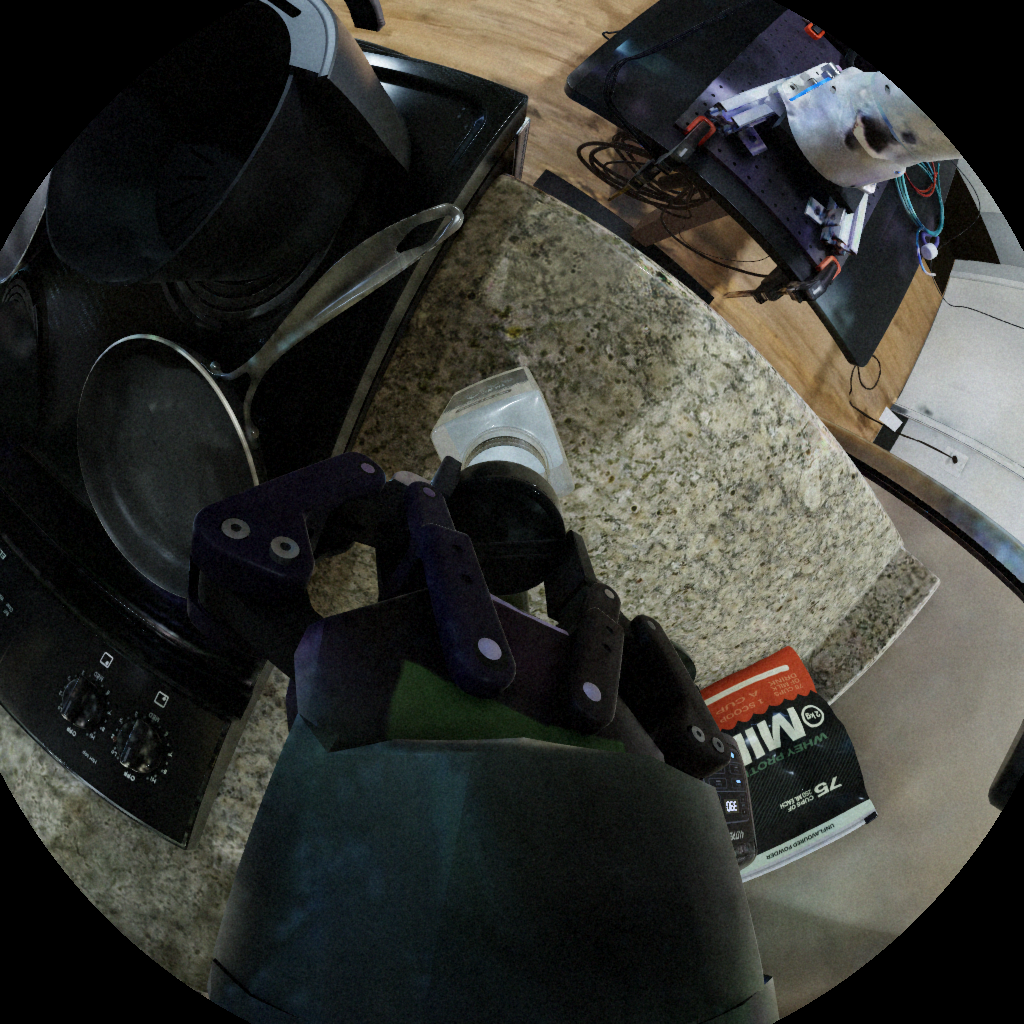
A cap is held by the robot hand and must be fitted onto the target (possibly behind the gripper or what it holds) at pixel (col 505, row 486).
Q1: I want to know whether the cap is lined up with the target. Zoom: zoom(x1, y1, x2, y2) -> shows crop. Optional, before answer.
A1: zoom(360, 360, 590, 590)
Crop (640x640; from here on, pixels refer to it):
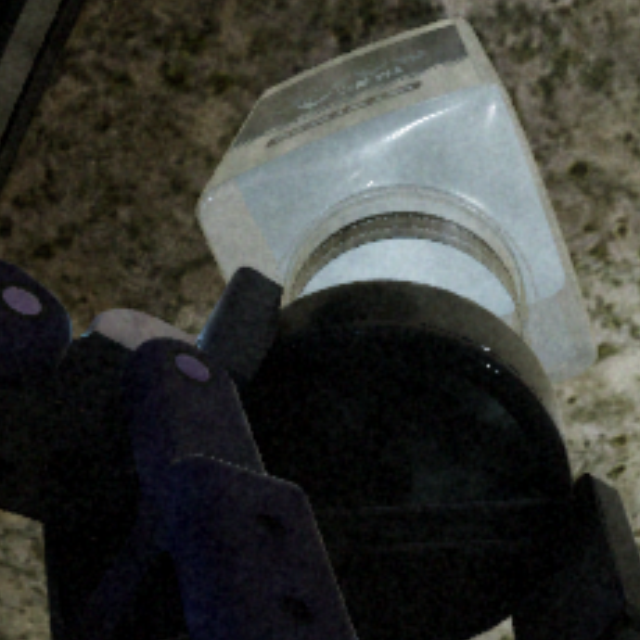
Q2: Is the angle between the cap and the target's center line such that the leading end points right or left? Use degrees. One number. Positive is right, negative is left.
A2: +2.9
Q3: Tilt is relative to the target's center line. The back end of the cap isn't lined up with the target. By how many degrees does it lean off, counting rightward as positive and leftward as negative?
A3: -2.9°
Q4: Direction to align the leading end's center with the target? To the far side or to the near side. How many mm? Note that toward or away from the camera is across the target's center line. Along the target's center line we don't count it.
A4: 3.4 mm to the far side
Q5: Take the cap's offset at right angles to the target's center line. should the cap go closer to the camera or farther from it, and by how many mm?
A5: farther from the camera, 3.4 mm
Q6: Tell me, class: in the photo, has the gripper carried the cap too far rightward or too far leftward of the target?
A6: It has carried it too far leftward.
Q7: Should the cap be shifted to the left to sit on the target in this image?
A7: No
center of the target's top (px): [404, 352]
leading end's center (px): [386, 443]
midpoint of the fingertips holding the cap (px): [404, 425]
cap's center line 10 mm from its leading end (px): [382, 476]
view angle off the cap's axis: 28.6 degrees
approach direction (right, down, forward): [-0.02, -0.47, 0.88]
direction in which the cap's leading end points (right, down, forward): [0.02, -0.46, 0.89]
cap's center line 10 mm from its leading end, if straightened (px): [386, 476]
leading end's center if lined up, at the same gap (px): [407, 462]
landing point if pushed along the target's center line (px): [387, 335]
